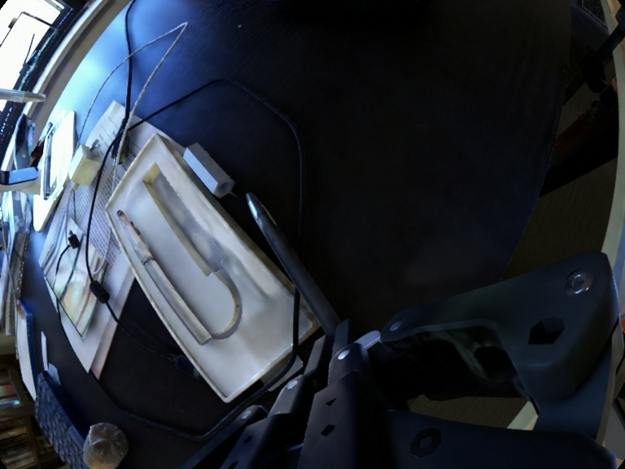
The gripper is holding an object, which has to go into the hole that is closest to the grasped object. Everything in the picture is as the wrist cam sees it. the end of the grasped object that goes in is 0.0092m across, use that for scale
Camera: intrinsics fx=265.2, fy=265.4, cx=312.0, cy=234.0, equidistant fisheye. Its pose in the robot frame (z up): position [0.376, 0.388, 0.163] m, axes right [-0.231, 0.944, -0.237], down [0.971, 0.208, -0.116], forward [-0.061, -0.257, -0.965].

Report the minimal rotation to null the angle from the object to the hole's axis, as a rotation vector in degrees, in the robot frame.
[-9, 6, 8]
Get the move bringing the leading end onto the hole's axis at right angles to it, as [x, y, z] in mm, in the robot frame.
[7.0, -4.2, 2.4]
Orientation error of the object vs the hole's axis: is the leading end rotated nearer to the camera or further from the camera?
further
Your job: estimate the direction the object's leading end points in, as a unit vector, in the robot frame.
[-0.62, -0.76, -0.19]
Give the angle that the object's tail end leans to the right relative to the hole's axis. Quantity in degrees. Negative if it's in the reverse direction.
-10
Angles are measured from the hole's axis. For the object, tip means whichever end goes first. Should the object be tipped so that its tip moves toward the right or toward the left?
Its tip should move toward the left.
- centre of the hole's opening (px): [224, 188]
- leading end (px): [248, 194]
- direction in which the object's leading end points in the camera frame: [-0.53, -0.74, 0.41]
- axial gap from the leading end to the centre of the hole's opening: 16.0 mm
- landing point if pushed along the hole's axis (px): [234, 179]
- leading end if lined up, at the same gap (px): [238, 203]
